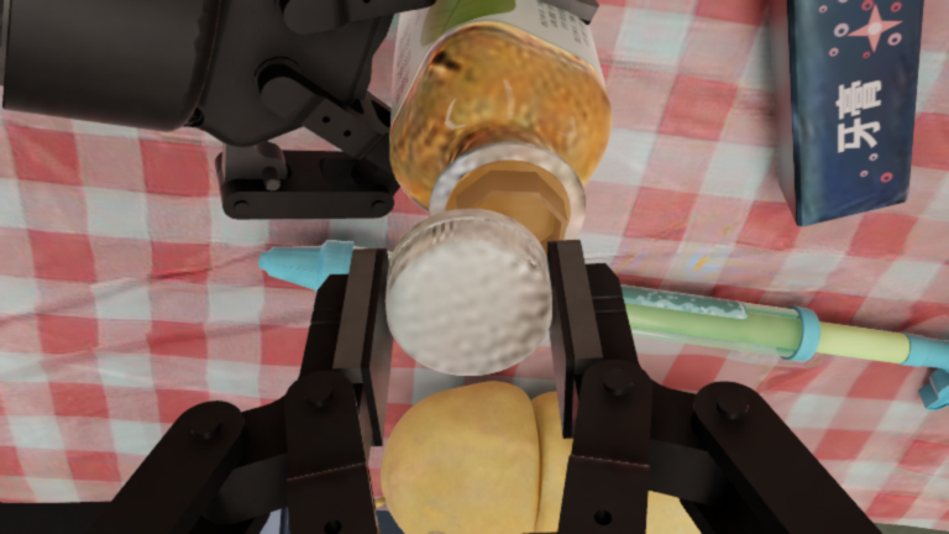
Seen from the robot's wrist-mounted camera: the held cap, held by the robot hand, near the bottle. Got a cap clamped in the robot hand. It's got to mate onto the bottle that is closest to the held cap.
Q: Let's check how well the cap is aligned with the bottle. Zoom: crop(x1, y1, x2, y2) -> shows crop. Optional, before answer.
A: crop(310, 60, 660, 410)
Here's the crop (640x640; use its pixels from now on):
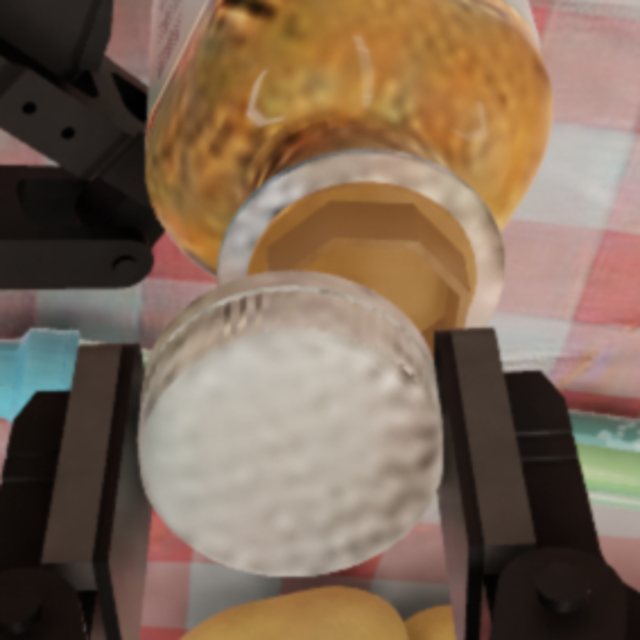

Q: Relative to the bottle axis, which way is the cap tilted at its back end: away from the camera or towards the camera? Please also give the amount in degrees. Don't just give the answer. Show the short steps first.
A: Leading end at (290, 397)
10 mm back along its center line: (291, 447)
If it were straight, that would be at (293, 452)
The difference has a component of 5.8 px towards the camera
At about 6.51 px/mm, that's 5.8 / 6.51 = 0.9 mm
Its back end leans asin(0.9 / 10) = 5° that way, so its leading end points away from the camera
Final answer: 5° towards

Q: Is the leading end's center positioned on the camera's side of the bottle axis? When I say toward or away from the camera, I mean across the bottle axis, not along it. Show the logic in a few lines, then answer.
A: Leading end at (290, 397), bottle at (366, 323)
Gap along the axis ≈ 30.6 mm
Pushed straight on, it lands at (284, 254)
Its miss has a component of 75.8 px towards the camera
Scale that way ≈ 5.89 px/mm
Offset = 75.8 / 5.89 = 12.9 mm
Final answer: Yes

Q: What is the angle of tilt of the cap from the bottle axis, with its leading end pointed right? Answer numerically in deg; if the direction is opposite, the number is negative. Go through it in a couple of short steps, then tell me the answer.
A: Leading end at (290, 397)
10 mm back along its center line: (291, 447)
If it were straight, that would be at (293, 452)
The difference has a component of 1.5 px left
At about 8.67 px/mm, that's 1.5 / 8.67 = 0.2 mm
Its back end leans asin(0.2 / 10) = 1° that way, so its leading end points right
Final answer: 1

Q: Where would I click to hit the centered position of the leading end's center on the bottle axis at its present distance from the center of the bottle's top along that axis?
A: (382, 469)
